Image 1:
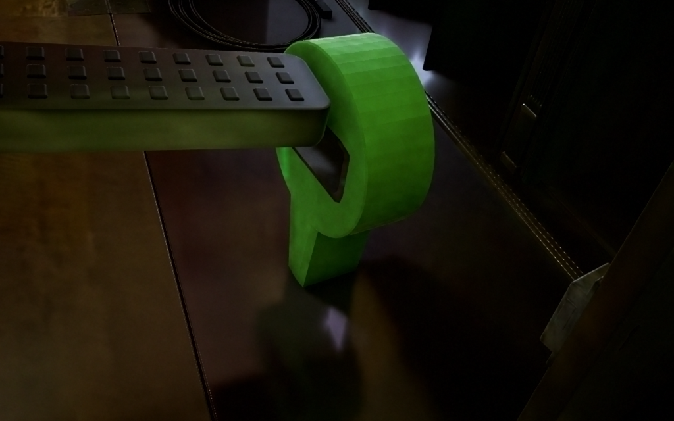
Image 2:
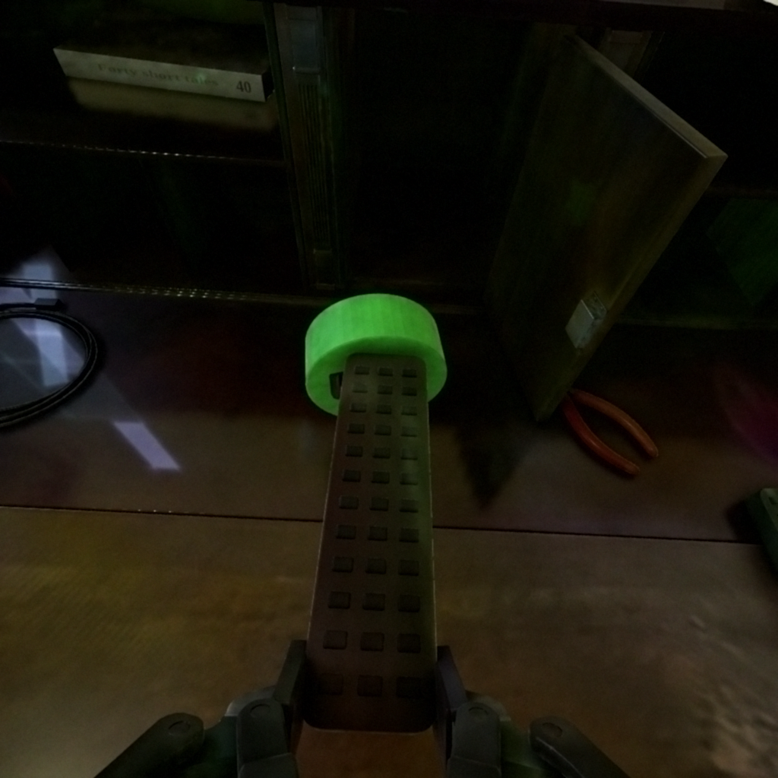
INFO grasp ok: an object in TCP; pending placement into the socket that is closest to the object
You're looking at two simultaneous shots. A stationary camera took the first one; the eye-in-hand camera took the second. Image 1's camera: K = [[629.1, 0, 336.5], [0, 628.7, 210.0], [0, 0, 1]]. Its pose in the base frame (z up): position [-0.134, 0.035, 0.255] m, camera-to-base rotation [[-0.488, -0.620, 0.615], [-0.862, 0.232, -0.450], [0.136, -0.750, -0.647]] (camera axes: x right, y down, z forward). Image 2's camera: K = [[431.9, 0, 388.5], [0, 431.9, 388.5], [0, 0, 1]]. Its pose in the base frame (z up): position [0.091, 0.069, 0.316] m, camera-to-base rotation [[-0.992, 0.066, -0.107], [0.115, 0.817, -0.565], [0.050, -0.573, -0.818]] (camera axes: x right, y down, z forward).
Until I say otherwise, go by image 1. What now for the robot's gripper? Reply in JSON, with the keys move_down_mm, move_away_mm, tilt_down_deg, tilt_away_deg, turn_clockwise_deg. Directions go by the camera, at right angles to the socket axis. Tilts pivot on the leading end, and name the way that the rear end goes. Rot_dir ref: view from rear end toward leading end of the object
{"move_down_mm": 18.6, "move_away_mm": 18.7, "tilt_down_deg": 10, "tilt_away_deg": -4, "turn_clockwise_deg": -1}
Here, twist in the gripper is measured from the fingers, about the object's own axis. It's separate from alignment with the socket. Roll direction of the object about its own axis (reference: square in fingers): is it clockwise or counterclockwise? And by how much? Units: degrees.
0.2° counterclockwise
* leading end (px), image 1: (313, 98)
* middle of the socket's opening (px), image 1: (312, 142)
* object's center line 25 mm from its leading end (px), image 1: (257, 98)
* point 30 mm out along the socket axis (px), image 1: (252, 155)
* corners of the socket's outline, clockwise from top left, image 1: (290, 88), (345, 150), (336, 199), (285, 136)
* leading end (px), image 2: (385, 364)
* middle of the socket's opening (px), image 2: (377, 383)
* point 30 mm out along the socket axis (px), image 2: (382, 424)
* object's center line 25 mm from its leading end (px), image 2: (384, 396)
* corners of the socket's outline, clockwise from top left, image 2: (335, 374), (419, 368), (415, 393), (338, 398)
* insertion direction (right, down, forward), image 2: [-0.12, -0.82, 0.57]
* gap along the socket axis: 4.7 mm
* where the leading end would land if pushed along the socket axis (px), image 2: (384, 357)
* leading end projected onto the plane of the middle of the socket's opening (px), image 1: (323, 97)
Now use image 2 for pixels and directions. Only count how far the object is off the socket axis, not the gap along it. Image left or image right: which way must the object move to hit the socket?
Image left
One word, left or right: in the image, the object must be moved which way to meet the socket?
left
